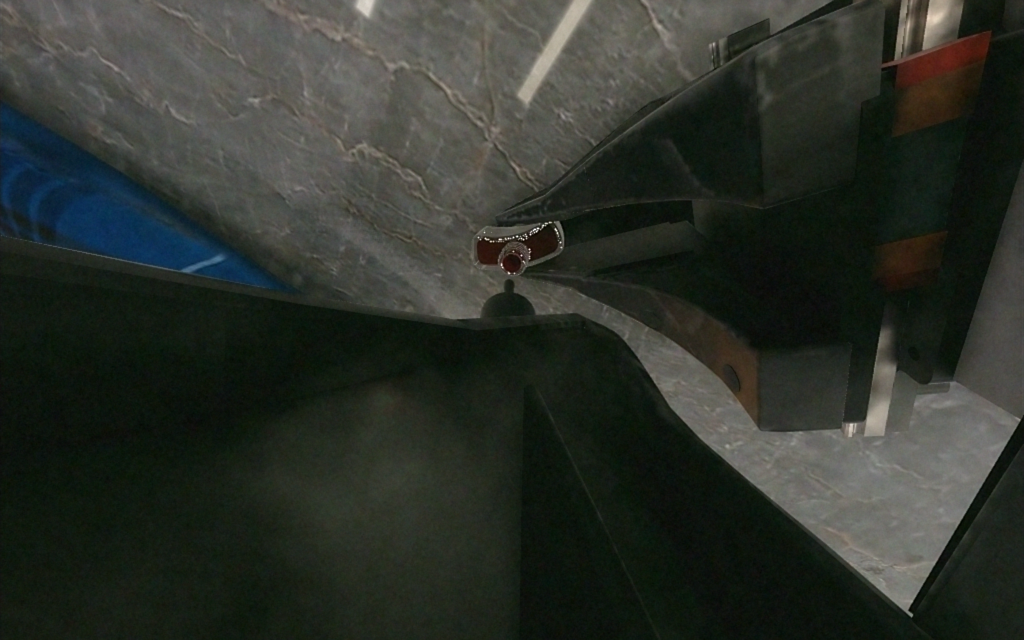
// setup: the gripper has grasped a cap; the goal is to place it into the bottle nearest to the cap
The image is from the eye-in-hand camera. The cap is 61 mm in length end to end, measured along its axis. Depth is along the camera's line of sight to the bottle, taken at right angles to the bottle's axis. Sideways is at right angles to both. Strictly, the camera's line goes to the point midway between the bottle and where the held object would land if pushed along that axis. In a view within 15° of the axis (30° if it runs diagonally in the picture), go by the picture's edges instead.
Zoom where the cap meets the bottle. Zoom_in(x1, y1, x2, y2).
zoom_in(450, 230, 560, 340)
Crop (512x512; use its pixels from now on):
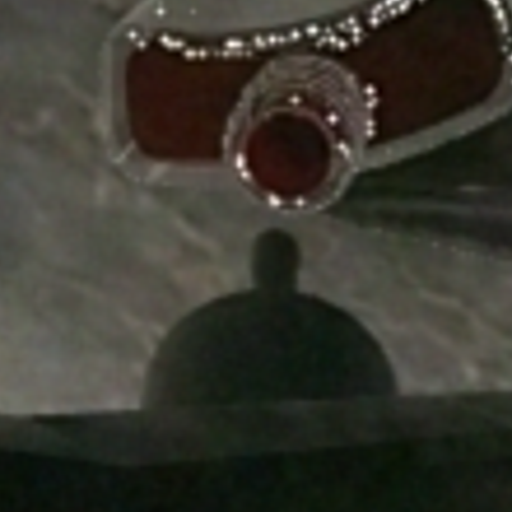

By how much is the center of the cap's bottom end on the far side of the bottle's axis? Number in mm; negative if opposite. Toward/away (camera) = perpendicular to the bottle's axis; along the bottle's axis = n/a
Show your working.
Leading end at (274, 246), bottle at (287, 155)
Gap along the axis ≈ 21.0 mm
Pushed straight in, it lands at (307, 155)
Its miss has a component of 7.6 px toward the camera
Scale that way ≈ 11.2 px/mm
Offset = 7.6 / 11.2 = 0.7 mm
Final answer: -0.7

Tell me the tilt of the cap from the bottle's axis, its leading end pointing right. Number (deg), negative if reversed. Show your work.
Leading end at (274, 246)
20 mm back along its center line: (269, 369)
If it were straight, that would be at (229, 366)
The difference has a component of 37.9 px right
At about 16.3 px/mm, that's 37.9 / 16.3 = 2.3 mm
Its back end leans asin(2.3 / 20) = 7° that way, so its leading end points left
Final answer: -7
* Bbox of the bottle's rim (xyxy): [246, 114, 330, 196]
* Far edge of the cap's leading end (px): (265, 269)
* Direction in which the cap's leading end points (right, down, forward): [0.01, -0.48, 0.88]
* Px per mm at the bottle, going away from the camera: 11.2
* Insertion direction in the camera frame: [0.13, -0.47, 0.87]
